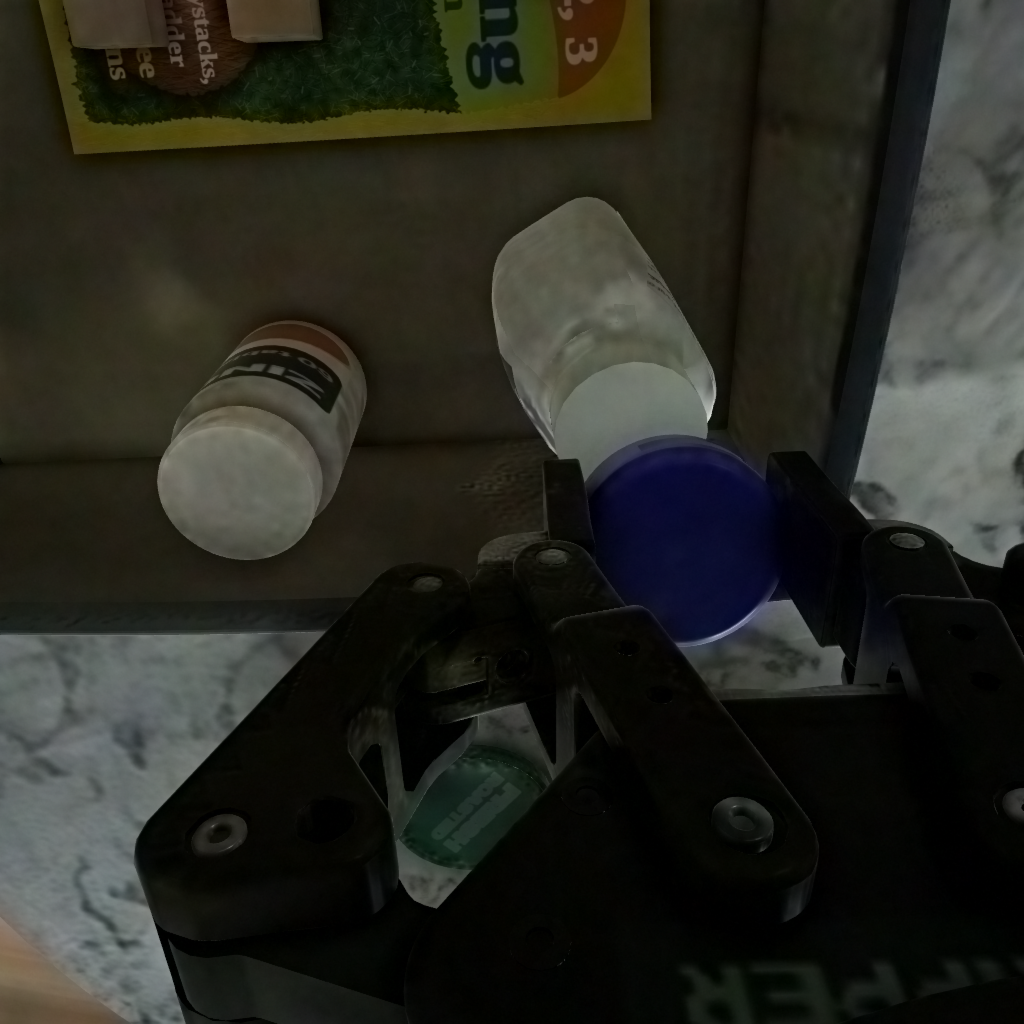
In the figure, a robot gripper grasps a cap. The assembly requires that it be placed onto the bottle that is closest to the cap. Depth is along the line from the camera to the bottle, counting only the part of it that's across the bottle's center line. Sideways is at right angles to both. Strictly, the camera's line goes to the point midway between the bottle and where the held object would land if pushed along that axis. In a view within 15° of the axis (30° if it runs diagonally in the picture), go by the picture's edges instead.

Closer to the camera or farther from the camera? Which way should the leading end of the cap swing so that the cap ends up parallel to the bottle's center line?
closer
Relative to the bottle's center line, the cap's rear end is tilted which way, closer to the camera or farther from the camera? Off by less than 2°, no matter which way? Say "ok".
closer
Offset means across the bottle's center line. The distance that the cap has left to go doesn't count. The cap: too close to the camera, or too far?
Too far
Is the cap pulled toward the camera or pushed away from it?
pushed
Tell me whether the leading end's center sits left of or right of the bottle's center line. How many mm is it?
0 mm
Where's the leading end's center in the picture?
[667, 527]
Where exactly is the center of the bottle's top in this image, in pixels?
[631, 434]
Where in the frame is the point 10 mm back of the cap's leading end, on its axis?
[676, 542]
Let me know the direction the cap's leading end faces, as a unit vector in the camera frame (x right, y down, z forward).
[0.00, -0.26, 0.97]
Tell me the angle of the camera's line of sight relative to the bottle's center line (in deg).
25
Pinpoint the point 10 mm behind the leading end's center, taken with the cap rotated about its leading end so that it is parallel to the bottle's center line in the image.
[676, 553]
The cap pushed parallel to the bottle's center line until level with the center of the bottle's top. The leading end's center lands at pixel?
[641, 456]
